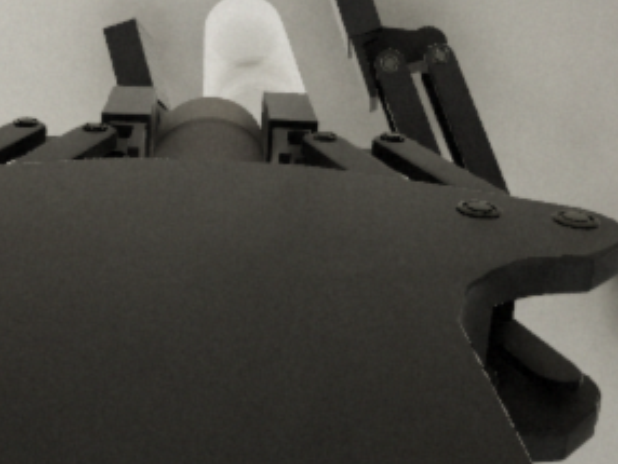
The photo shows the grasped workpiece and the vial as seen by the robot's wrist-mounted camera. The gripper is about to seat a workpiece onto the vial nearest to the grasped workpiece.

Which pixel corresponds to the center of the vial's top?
(258, 126)
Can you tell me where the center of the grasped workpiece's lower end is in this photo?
(208, 147)
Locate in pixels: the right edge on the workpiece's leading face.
(264, 143)
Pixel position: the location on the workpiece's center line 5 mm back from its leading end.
(208, 158)
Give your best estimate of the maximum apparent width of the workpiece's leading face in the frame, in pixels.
112 px
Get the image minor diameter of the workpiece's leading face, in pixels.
102 px
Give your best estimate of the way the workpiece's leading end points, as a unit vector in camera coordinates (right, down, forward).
[0.00, -0.36, 0.93]
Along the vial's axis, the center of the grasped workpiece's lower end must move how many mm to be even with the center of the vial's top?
2.6 mm
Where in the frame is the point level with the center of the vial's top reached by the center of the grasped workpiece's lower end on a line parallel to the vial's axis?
(208, 142)
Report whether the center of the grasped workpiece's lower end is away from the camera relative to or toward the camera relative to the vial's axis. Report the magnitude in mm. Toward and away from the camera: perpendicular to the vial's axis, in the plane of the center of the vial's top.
Away, 2.5 mm
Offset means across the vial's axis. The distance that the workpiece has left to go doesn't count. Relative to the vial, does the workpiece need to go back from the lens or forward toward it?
Forward toward the lens, 2.5 mm.
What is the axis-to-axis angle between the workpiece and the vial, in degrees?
3°
